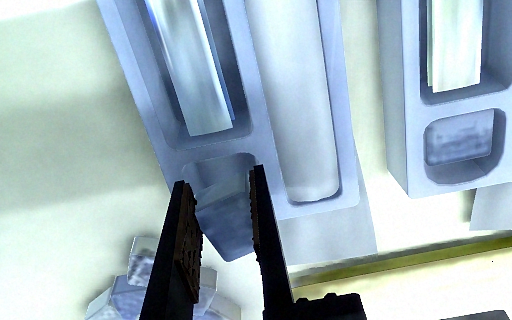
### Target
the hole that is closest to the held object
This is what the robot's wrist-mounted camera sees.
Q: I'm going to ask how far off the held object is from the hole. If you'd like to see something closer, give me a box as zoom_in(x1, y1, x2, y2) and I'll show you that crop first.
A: zoom_in(120, 90, 330, 300)
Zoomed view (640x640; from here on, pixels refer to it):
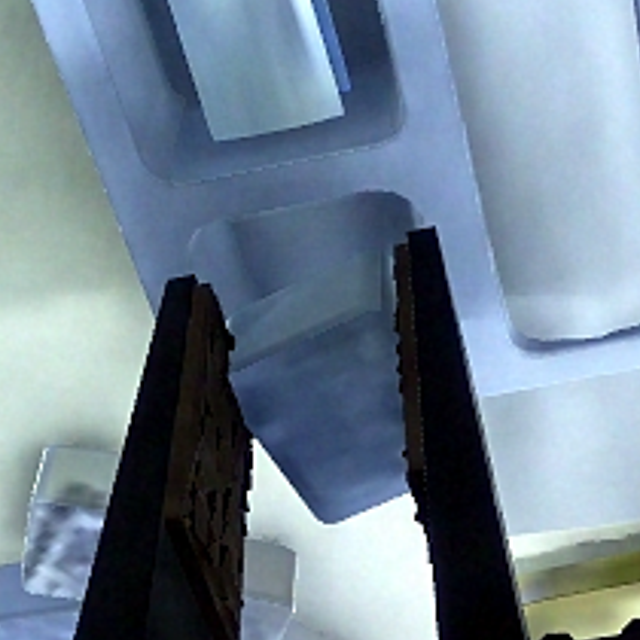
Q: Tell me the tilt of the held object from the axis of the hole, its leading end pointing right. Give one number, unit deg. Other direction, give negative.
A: 1
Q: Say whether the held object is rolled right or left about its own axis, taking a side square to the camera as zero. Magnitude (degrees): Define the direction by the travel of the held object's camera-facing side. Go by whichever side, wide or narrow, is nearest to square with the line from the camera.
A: 30° left
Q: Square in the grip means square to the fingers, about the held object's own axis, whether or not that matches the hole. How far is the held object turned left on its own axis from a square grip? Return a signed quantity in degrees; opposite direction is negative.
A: 16
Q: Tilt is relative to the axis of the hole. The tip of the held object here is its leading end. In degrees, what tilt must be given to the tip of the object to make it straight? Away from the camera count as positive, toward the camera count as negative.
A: -3°
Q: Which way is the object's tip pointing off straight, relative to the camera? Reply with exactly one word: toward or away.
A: away
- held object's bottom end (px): (352, 353)
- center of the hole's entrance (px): (320, 300)
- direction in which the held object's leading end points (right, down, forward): [-0.03, -0.49, 0.87]
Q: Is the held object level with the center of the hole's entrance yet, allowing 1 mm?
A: no
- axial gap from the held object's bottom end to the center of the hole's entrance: 14 mm
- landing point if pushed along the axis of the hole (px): (352, 299)
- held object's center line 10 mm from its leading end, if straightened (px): (352, 395)
